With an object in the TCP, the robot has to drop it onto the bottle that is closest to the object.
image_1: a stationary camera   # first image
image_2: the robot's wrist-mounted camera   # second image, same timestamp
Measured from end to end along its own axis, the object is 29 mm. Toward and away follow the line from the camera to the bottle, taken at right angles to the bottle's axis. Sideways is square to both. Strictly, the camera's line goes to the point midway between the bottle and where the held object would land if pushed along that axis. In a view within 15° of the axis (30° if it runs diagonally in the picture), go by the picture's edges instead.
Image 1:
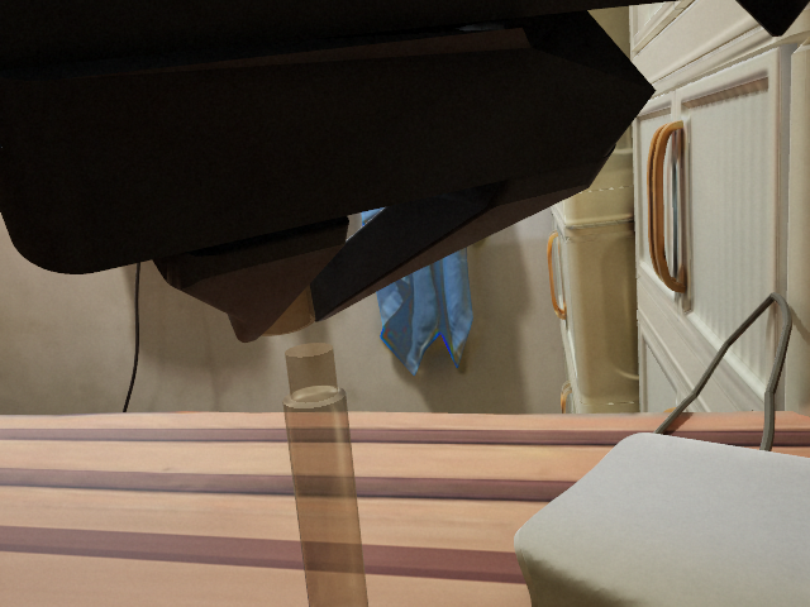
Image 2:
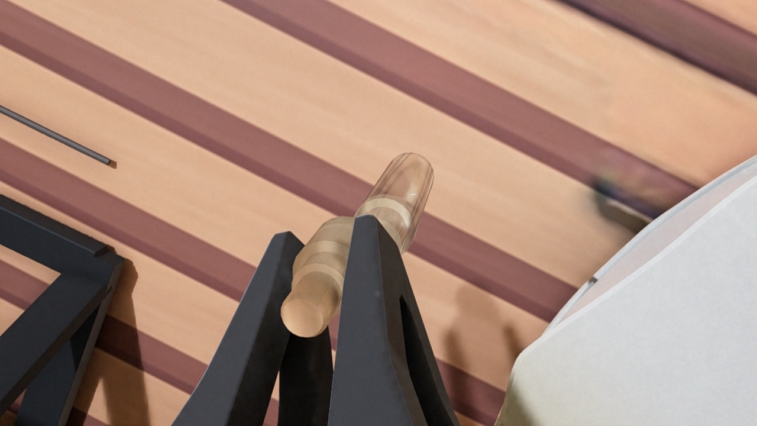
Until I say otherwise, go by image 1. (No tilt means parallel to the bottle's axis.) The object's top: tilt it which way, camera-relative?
Away from the camera.
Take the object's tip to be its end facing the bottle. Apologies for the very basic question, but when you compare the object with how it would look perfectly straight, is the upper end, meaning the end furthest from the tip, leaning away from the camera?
No
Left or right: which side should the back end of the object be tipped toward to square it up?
Right
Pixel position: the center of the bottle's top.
(309, 349)
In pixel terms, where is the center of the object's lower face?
(283, 323)
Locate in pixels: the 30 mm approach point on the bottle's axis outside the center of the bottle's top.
(292, 212)
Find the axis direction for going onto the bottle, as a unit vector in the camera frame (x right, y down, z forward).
[0.09, 0.97, 0.22]
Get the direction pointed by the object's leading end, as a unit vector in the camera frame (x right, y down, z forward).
[0.13, 0.94, 0.32]
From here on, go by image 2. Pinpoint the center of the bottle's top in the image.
(375, 244)
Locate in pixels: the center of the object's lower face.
(347, 249)
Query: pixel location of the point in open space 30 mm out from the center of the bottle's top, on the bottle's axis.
(347, 297)
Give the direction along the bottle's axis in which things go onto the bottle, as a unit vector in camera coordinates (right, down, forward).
[0.15, -0.25, 0.96]
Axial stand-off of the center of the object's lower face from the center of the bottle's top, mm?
6.4 mm
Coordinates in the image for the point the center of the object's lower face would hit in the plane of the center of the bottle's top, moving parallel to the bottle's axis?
(353, 240)
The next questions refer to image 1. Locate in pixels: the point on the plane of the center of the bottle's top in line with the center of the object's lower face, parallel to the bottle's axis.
(287, 352)
